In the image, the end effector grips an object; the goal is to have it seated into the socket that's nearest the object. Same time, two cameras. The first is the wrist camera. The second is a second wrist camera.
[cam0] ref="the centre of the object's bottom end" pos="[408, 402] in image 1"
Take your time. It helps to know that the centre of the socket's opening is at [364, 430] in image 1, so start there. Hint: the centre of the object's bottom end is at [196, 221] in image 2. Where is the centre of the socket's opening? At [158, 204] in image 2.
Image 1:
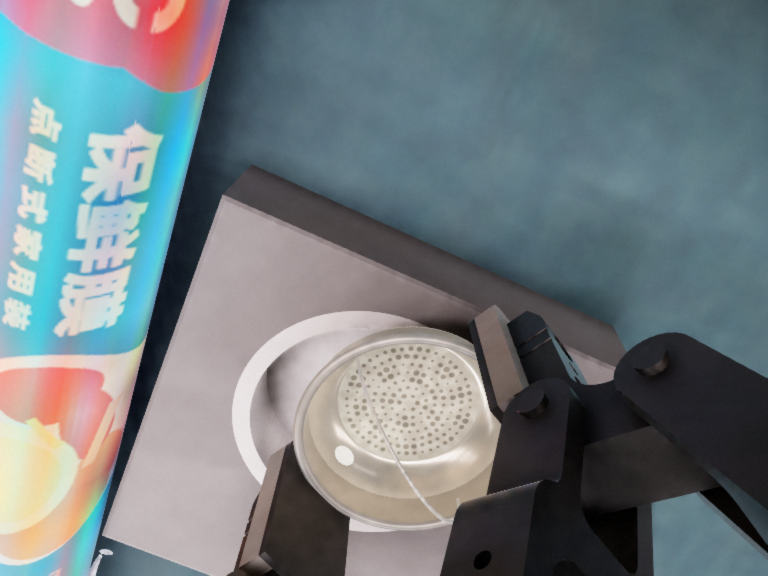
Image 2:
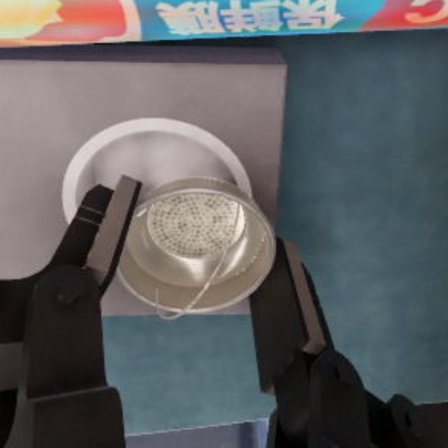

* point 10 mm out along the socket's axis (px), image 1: [360, 456]
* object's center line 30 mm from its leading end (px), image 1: [414, 486]
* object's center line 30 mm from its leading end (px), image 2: [193, 299]
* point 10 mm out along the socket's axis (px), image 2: [153, 224]
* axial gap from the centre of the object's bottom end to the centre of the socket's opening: 1.4 mm
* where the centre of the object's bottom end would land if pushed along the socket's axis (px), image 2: [197, 219]
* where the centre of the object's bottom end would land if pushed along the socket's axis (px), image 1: [409, 398]

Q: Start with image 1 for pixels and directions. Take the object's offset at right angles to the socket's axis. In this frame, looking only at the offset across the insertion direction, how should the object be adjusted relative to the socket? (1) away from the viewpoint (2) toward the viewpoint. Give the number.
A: 1

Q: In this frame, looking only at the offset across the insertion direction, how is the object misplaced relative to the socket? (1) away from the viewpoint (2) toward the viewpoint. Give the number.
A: 2

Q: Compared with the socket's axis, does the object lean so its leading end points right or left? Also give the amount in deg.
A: left, 4 degrees

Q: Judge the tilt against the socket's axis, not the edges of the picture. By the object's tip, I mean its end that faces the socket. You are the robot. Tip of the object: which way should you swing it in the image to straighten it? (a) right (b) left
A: a

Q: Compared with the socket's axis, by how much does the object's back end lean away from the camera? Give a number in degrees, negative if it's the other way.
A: -2

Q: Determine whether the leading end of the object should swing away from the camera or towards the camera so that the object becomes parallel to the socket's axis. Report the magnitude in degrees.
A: towards, 2 degrees

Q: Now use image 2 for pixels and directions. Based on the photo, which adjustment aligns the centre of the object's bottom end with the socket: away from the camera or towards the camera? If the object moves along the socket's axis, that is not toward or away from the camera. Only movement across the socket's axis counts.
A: towards

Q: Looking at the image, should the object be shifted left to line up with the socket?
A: Yes

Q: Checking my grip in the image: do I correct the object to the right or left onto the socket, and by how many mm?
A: Left, 14.4 mm
